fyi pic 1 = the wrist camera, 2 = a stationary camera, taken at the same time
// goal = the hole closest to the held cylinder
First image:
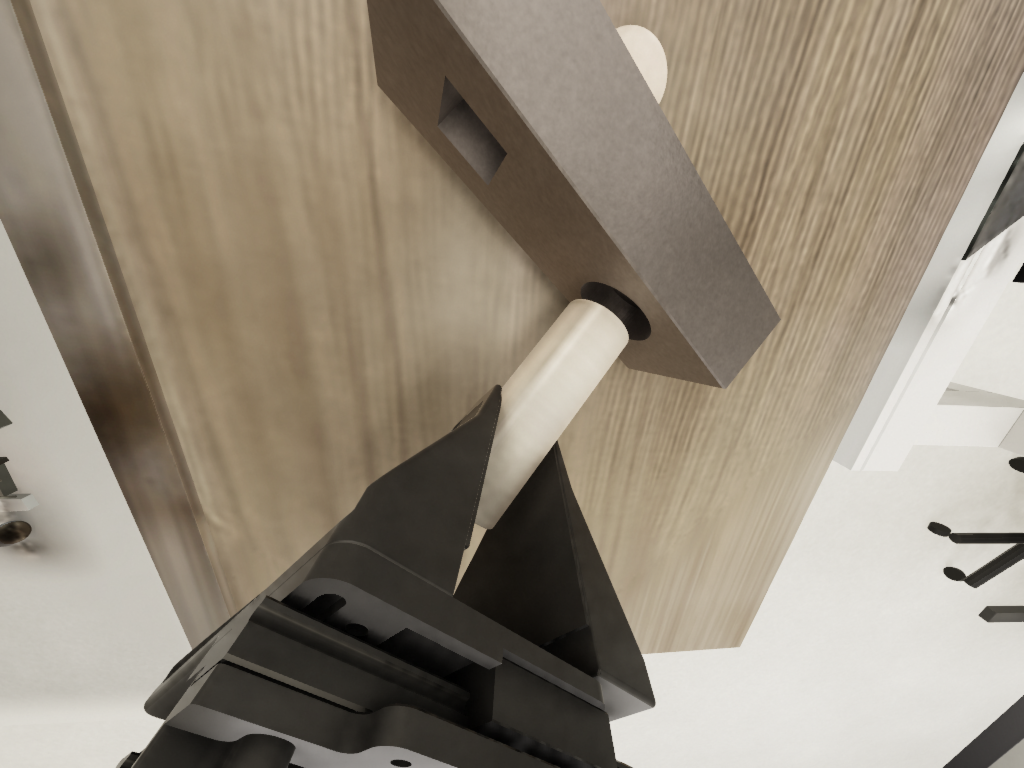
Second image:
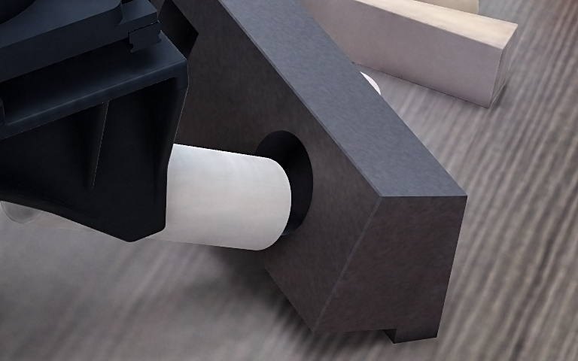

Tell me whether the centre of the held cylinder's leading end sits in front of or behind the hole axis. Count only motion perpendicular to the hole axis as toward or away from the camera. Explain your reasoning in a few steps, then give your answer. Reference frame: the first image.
The first image: leading end at (597, 324), hole at (613, 312)
The second image: leading end at (260, 203), hole at (280, 182)
Let g be the gap along the axis, d the offset away from the first image's camera, and s the offset to the right in the first image
s ≈ -2.1 mm
In the first image it looks 7.7 mm out along the axis: 0.91 g + 0.41 d = 7.7
In the second image it looks 6.6 mm across the axis (down is positive): 0.98 d + 0.21 s = 6.6
Solving: g = 5.2 mm, d = 7.2 mm
So: behind

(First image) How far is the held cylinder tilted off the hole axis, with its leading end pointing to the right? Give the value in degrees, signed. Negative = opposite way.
-3

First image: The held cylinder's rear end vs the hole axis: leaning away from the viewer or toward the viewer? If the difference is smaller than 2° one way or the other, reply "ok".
toward

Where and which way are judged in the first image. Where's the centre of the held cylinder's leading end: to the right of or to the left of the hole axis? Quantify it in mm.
2.1 mm left
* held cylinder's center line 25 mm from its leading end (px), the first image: (562, 369)
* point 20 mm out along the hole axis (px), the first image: (581, 350)
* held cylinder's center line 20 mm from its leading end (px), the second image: (211, 197)
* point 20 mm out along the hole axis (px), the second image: (228, 183)
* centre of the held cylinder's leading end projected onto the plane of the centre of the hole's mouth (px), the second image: (273, 203)
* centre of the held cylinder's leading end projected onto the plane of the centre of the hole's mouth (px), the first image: (604, 315)
